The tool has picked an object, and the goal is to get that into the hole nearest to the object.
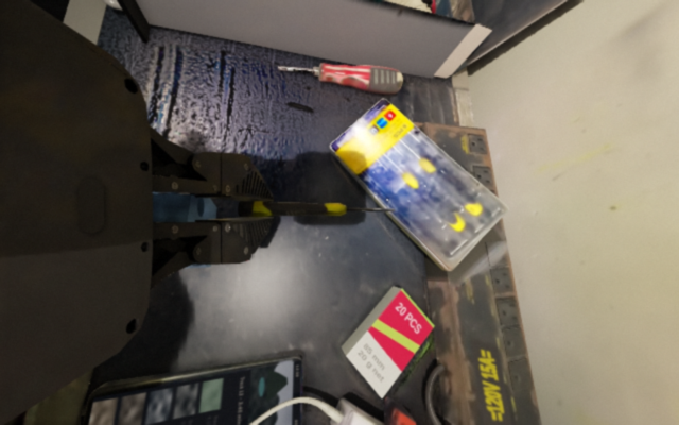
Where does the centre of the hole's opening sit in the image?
(200, 206)
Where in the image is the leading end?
(240, 208)
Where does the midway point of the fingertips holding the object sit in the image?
(258, 209)
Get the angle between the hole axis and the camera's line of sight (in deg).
73
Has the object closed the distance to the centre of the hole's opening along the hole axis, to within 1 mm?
No
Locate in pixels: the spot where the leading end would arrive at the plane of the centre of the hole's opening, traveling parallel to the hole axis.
(199, 208)
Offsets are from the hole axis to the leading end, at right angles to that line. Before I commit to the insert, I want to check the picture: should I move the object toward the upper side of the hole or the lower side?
Move it toward the upper side in the picture.
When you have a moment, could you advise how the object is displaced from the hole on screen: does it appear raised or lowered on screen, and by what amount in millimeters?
Lowered, 2 mm
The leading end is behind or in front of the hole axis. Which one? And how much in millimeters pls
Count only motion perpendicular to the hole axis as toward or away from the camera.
Can't tell exactly from this view: probably between 13 mm in front and 1 mm in front. I'd look again from closer, or from another side.
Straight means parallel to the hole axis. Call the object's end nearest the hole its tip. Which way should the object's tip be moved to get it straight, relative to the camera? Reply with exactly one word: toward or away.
toward
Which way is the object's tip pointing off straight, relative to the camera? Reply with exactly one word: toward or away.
away
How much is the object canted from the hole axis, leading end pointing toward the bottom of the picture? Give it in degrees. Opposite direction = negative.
0
